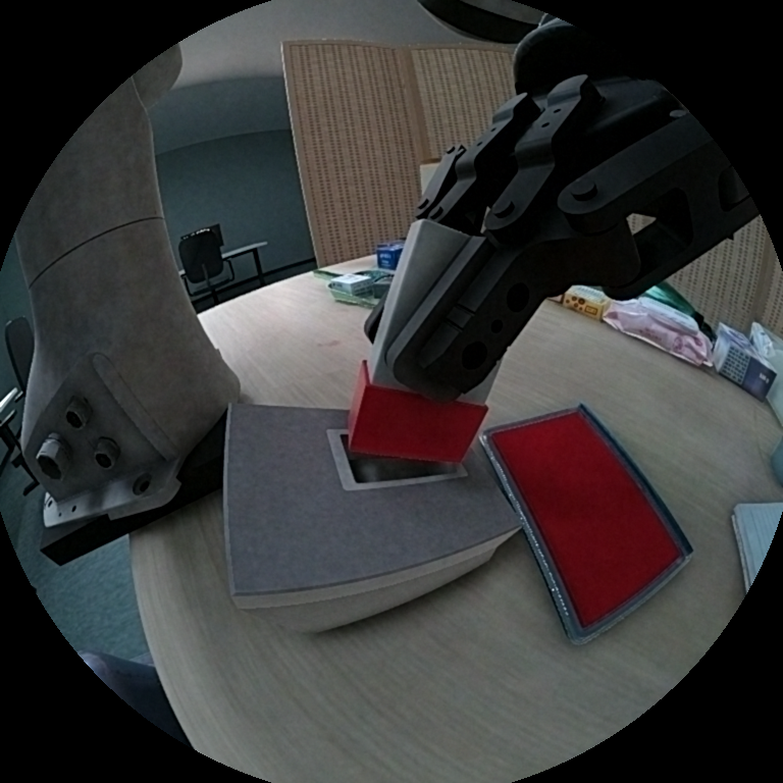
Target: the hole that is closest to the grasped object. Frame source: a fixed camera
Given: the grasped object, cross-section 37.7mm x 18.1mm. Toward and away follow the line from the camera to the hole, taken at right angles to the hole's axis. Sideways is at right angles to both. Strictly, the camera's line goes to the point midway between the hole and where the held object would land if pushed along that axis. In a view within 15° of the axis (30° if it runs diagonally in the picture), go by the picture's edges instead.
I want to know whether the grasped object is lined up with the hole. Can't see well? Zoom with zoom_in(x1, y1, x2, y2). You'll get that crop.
zoom_in(260, 310, 490, 540)
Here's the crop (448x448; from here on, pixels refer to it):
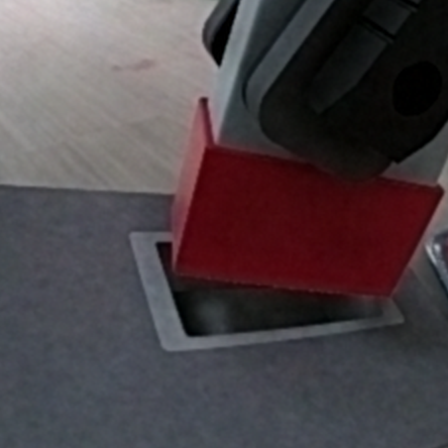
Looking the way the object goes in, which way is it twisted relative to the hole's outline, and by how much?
Clockwise, 16°
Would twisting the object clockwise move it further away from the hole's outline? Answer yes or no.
Yes
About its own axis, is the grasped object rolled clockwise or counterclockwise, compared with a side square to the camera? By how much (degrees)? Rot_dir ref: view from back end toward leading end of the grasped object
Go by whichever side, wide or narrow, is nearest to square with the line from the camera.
Counterclockwise, 23 degrees
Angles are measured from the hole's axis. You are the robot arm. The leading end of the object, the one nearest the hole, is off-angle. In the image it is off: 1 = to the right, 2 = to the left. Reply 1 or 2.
1
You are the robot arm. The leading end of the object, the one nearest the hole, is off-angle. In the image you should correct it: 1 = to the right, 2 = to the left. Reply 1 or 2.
2
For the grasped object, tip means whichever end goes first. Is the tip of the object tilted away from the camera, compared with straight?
No
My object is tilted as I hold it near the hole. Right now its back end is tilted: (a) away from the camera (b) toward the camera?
a
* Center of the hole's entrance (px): (274, 282)
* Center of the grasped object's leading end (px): (280, 254)
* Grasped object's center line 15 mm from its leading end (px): (308, 180)
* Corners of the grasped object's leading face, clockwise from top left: (171, 208), (361, 237), (392, 299), (172, 274)
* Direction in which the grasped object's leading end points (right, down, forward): [-0.27, 0.86, 0.43]
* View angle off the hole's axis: 49 degrees
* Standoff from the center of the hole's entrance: 5.1 mm
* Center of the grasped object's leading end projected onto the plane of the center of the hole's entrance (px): (269, 273)
